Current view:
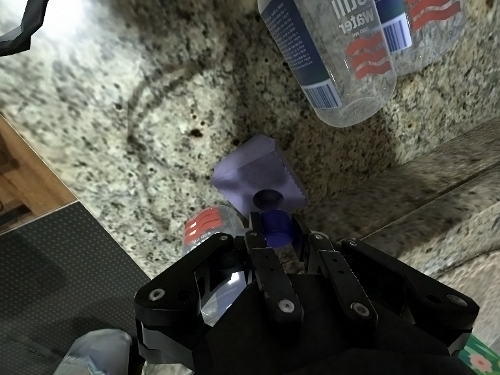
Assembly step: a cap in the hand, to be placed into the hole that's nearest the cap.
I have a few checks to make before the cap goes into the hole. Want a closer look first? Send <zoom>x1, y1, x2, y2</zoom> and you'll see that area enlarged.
<zoom>200, 150, 310, 260</zoom>
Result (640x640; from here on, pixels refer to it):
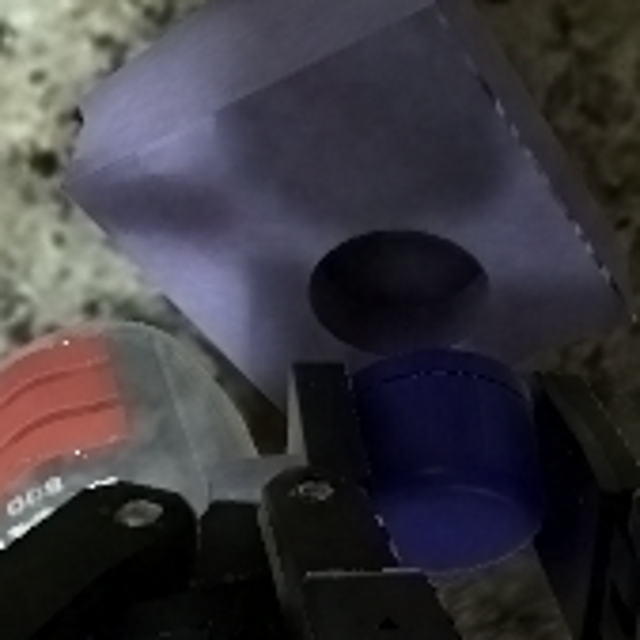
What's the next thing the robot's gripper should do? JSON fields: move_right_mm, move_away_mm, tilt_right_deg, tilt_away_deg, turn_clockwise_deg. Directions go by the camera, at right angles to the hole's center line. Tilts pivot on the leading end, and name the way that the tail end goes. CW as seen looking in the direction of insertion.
{"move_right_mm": -5.2, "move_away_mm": 9.4, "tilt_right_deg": -4, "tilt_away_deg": -4, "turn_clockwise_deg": 0}
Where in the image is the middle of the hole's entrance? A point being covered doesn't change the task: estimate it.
[399, 296]
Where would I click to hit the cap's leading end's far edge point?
[429, 459]
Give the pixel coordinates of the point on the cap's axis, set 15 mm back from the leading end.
[439, 496]
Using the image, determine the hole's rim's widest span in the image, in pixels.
183 px
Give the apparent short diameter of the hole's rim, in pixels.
126 px
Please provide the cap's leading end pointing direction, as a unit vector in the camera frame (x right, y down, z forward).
[0.01, -0.72, 0.69]
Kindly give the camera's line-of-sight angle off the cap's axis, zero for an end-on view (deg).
56°
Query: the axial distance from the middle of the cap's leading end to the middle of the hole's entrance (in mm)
31.6 mm
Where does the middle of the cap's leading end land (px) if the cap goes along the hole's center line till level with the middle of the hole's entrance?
[429, 258]
